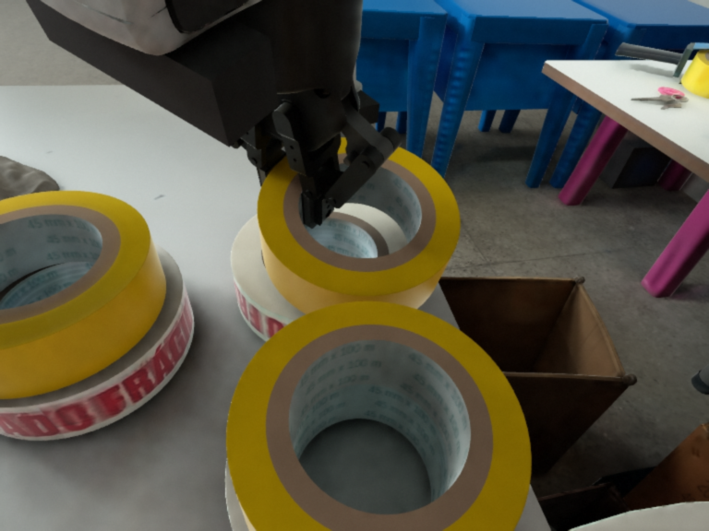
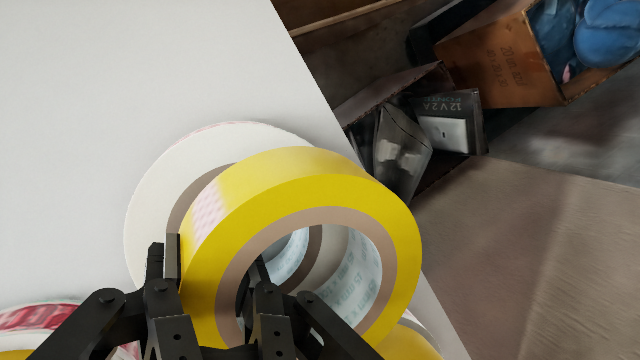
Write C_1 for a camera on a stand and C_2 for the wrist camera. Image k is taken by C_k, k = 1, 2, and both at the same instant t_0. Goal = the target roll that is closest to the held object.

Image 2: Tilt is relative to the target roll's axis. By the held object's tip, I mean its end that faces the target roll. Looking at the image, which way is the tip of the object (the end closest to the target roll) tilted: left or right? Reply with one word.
left
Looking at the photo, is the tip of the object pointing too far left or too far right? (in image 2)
It's pointing too far left.
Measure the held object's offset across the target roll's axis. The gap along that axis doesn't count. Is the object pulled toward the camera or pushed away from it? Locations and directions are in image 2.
pushed
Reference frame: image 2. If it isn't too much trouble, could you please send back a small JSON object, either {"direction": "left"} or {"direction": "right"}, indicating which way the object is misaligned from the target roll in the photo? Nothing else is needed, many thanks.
{"direction": "right"}
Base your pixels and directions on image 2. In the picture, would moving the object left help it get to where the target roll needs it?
Yes
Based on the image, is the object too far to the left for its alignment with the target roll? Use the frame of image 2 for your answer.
No
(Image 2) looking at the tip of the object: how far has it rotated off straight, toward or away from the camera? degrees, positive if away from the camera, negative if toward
-13°
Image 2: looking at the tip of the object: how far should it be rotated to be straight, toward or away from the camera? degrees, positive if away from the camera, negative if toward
+13°
